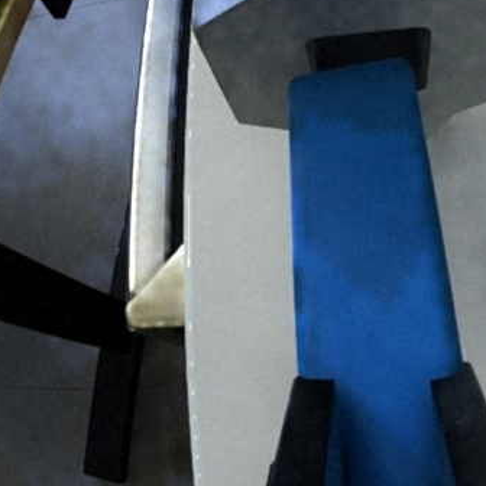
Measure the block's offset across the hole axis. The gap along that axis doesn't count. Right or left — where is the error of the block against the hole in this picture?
Left

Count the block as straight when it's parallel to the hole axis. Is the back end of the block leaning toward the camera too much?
Yes

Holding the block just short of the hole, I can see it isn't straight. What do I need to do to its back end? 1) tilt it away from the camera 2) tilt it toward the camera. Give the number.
1

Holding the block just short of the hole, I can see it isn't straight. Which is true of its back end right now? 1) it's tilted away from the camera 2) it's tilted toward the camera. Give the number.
2

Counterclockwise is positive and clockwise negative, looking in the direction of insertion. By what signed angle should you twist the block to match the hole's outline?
-5°

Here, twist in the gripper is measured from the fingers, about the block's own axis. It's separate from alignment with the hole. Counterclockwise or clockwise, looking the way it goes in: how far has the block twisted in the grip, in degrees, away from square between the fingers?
counterclockwise, 5 degrees

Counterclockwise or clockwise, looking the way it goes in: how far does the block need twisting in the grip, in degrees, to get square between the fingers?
clockwise, 5 degrees
